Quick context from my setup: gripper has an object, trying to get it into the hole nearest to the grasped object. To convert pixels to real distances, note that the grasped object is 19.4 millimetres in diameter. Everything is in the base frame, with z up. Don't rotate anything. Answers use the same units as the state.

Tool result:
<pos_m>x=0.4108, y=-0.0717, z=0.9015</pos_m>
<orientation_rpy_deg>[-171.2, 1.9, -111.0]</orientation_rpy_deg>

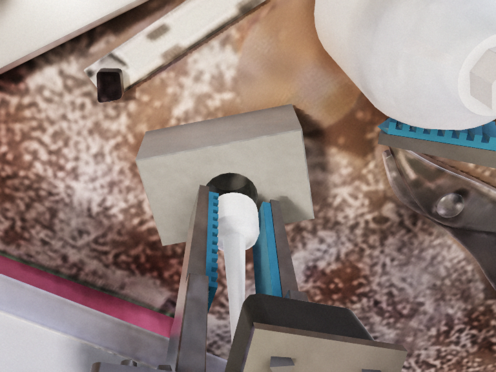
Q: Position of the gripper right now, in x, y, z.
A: x=0.4108, y=-0.0717, z=0.9015

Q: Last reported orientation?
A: [-171.2, 1.9, -111.0]
